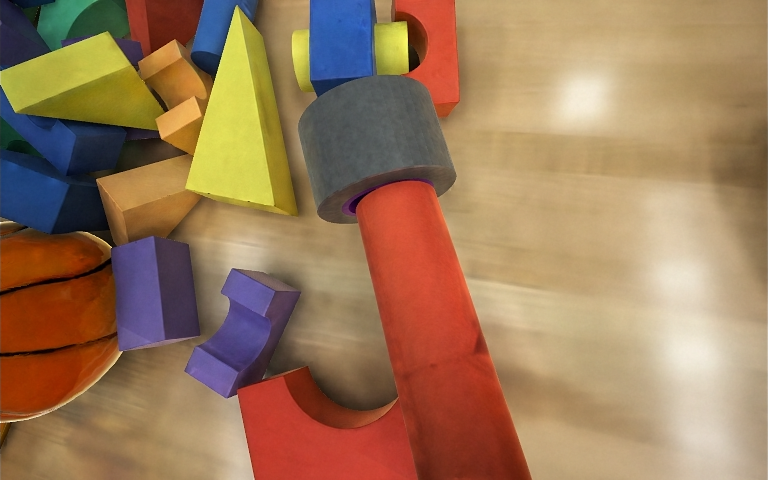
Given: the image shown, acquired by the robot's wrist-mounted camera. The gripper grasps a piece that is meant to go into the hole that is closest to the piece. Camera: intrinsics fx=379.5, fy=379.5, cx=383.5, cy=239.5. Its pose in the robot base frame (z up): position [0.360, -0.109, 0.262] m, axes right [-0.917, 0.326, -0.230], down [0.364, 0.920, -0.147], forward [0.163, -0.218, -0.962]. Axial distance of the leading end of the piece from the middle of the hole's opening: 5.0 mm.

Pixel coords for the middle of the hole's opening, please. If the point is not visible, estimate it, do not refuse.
[387, 199]

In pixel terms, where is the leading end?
[395, 203]

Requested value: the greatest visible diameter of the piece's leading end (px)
82 px

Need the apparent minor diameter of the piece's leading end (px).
38 px

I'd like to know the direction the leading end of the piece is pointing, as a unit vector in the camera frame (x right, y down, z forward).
[-0.23, -0.90, 0.38]

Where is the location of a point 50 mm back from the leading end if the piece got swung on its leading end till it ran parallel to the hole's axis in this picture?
[425, 309]

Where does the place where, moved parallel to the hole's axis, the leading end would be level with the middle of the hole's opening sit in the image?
[392, 193]

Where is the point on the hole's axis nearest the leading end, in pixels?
[390, 208]

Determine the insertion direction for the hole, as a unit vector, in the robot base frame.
[-0.08, -1.00, 0.00]

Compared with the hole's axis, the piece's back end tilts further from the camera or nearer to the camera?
nearer

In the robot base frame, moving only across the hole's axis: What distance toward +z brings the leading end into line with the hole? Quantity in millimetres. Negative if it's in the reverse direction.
-6.4

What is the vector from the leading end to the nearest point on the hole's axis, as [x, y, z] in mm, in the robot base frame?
[3.9, -0.3, -6.4]

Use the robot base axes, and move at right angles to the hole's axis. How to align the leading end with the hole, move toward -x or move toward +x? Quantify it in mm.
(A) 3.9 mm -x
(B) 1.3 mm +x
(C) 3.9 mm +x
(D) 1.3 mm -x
C

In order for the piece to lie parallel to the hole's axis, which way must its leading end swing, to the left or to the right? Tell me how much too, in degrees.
0 deg

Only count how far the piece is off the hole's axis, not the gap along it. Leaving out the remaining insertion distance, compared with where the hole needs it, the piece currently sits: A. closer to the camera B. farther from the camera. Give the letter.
A

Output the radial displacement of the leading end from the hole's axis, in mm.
7.5 mm
